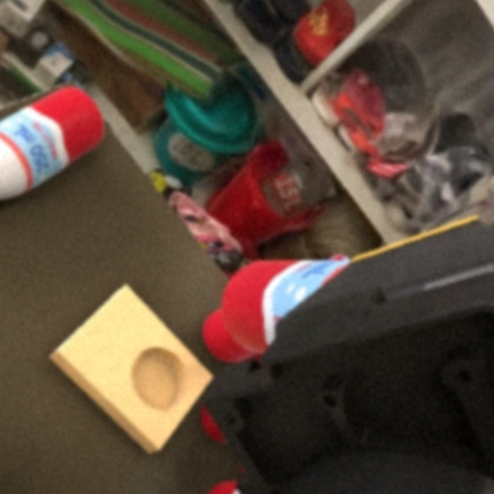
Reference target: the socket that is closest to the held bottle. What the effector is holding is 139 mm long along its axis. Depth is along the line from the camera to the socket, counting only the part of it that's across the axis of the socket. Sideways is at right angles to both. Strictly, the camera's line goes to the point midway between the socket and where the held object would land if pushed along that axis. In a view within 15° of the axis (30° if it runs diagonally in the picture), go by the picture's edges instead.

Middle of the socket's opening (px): (160, 378)
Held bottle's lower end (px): (259, 305)
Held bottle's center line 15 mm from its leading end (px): (273, 307)
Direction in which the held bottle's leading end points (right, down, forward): [-0.45, -0.14, 0.88]
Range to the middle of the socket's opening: 41.7 cm
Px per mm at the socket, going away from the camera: 1.2
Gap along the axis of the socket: 143.3 mm
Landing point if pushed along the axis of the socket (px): (131, 375)
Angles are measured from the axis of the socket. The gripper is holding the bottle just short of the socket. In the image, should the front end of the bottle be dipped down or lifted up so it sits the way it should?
down
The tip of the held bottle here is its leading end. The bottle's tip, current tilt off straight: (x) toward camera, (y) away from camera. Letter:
y
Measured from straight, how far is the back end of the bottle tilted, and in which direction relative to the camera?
21°, toward the camera
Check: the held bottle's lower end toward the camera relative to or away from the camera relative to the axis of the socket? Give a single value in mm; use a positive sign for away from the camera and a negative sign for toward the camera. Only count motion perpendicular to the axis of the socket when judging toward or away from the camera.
-20.5
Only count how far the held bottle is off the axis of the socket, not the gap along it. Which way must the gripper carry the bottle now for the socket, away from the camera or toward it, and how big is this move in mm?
Away from the camera, 20.5 mm.
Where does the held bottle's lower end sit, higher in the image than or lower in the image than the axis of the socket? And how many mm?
Higher, 11.5 mm
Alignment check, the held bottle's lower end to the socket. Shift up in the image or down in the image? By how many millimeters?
Down, 11.5 mm
